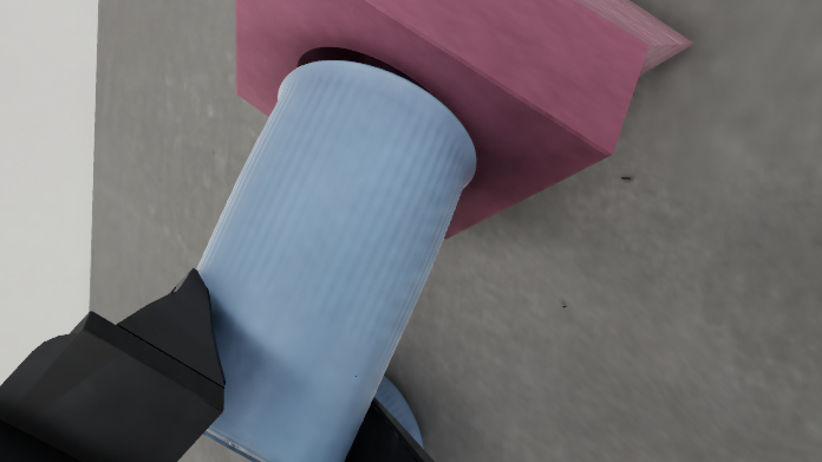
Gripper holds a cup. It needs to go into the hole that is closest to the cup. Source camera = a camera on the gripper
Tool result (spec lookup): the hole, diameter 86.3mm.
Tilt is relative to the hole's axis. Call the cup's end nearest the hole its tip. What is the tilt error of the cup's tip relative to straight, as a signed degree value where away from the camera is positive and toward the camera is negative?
+8°

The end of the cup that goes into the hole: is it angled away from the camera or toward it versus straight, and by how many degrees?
Away from the camera, 8°

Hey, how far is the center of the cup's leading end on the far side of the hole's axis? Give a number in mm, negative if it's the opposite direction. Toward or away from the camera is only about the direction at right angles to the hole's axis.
-5.5

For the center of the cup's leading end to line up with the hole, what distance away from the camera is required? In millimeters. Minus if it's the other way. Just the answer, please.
5.5

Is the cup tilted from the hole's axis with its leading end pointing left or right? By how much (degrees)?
Left, 8 deg

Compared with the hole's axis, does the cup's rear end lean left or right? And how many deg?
Right, 8 deg

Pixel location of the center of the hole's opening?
(380, 121)

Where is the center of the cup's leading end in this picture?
(372, 134)

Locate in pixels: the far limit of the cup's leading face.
(347, 176)

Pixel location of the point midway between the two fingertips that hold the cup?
(270, 332)

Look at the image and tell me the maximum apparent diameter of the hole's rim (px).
208 px

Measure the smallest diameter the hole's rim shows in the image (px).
92 px

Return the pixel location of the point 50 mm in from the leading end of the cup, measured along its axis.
(321, 248)

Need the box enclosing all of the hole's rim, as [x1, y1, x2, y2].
[296, 46, 475, 186]

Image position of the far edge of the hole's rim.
(358, 153)

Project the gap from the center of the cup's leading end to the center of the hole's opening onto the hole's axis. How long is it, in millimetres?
9.3 mm

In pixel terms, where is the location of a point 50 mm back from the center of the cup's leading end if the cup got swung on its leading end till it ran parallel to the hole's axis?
(301, 242)

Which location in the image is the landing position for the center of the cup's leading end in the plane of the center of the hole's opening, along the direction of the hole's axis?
(384, 117)
